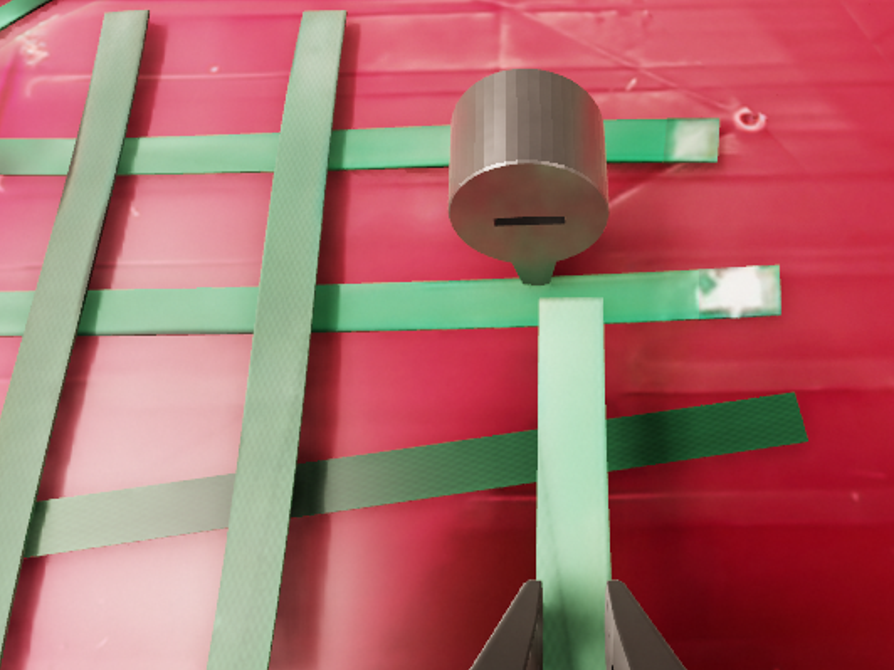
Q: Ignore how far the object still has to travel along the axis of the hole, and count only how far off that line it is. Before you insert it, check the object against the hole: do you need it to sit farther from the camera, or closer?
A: Closer
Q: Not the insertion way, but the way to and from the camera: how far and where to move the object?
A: 1.6 mm closer to the camera
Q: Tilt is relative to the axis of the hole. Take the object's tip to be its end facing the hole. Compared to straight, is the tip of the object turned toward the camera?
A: No
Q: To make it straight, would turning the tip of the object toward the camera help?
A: Yes
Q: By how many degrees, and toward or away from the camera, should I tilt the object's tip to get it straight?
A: 5 degrees, toward the camera.
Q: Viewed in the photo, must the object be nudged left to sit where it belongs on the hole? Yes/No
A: Yes
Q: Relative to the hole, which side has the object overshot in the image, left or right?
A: Right
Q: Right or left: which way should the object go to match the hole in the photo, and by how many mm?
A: Left, 10.0 mm
